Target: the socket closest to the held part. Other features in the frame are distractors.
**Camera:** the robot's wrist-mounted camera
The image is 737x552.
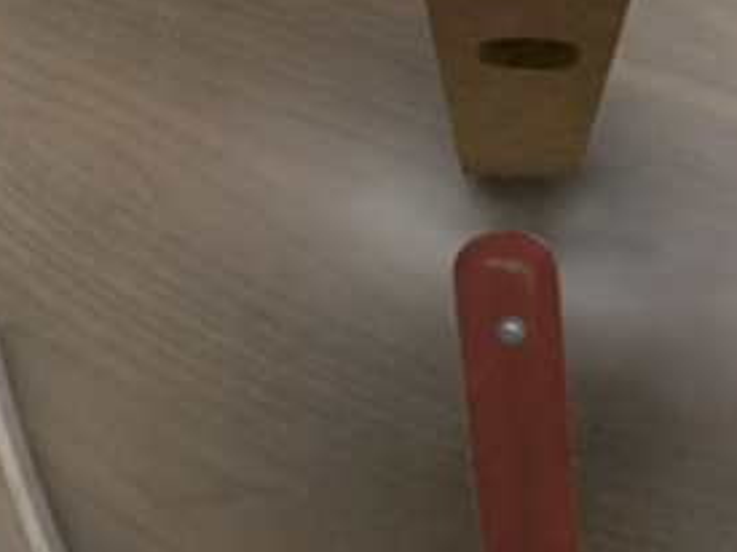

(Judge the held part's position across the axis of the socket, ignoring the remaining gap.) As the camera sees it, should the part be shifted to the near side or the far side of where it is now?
the near side
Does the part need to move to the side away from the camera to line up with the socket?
No
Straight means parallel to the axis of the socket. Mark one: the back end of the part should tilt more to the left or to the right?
left
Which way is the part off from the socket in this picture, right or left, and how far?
Left, 3.7 mm
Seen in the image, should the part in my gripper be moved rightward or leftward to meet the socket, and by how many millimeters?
Rightward, 3.7 mm
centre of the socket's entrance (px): (528,54)
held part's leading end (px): (502,232)
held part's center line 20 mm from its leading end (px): (511,352)
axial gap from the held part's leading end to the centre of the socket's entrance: 30.3 mm
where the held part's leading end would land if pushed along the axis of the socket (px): (507,68)
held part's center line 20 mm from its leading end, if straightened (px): (498,352)
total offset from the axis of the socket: 6.9 mm
